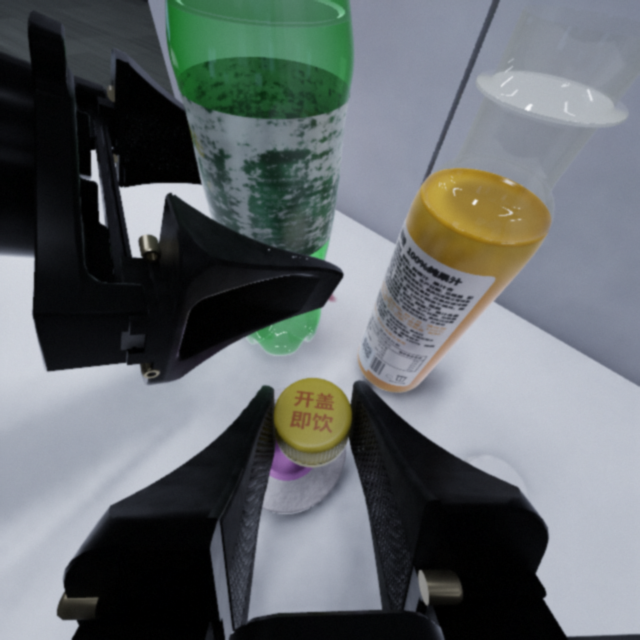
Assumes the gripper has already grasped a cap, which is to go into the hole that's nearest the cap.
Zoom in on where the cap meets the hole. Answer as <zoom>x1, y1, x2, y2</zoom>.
<zoom>210, 370, 370, 530</zoom>
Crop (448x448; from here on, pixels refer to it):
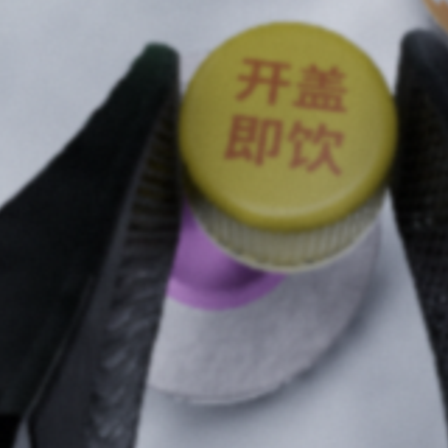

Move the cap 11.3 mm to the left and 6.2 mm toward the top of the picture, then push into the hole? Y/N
No. Tilt the cap's tail end 7° toward the bottom of the picture, pivoting on its leading end. Then make that move, and push it straight in.

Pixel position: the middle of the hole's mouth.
(220, 205)

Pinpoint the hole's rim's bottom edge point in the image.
(215, 292)

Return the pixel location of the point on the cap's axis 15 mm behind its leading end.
(288, 119)

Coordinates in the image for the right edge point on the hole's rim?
(297, 206)

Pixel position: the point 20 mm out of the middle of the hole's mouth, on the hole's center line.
(218, 181)

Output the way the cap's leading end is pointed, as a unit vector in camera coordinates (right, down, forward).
[-0.04, 0.67, 0.74]

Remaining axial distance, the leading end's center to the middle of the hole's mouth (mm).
Unclear from nearly end-on: roughly 43 to 63 mm. A side view would settle it.

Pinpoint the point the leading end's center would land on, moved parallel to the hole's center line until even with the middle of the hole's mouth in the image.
(272, 237)
